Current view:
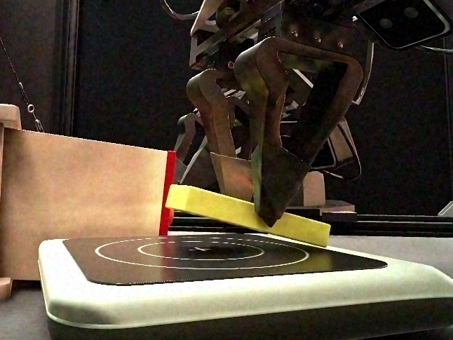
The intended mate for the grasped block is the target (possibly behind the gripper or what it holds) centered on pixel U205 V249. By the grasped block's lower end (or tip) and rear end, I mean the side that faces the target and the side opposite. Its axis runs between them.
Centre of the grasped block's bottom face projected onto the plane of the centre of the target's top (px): (246,250)
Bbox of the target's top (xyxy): [44, 231, 440, 292]
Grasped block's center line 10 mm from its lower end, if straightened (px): (246,207)
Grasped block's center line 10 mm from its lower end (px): (250,207)
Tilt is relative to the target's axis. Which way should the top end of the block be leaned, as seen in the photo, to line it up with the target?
Left
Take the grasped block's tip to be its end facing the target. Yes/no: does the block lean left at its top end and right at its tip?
no
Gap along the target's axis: 10.7 mm
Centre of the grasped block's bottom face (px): (246,227)
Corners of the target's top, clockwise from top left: (44,237), (262,231), (440,265), (64,292)
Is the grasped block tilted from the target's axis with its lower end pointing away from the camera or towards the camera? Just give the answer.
Towards
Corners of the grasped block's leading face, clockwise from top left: (164,207), (183,211), (327,248), (295,240)
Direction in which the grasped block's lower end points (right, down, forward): [-0.24, 0.96, -0.15]
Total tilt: 13.8 degrees
